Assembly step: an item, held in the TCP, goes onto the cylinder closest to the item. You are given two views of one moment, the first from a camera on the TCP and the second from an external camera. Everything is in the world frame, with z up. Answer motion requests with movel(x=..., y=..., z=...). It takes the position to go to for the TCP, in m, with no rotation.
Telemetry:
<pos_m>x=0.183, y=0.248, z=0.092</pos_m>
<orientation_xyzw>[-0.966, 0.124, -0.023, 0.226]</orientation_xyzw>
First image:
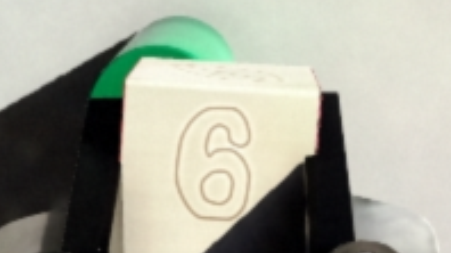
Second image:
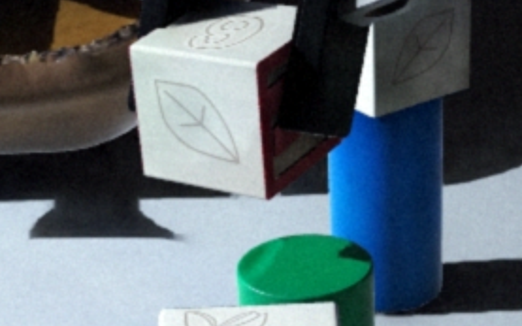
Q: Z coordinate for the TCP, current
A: 0.092
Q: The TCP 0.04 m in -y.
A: movel(x=0.183, y=0.208, z=0.092)
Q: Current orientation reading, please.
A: [-0.966, 0.124, -0.023, 0.226]
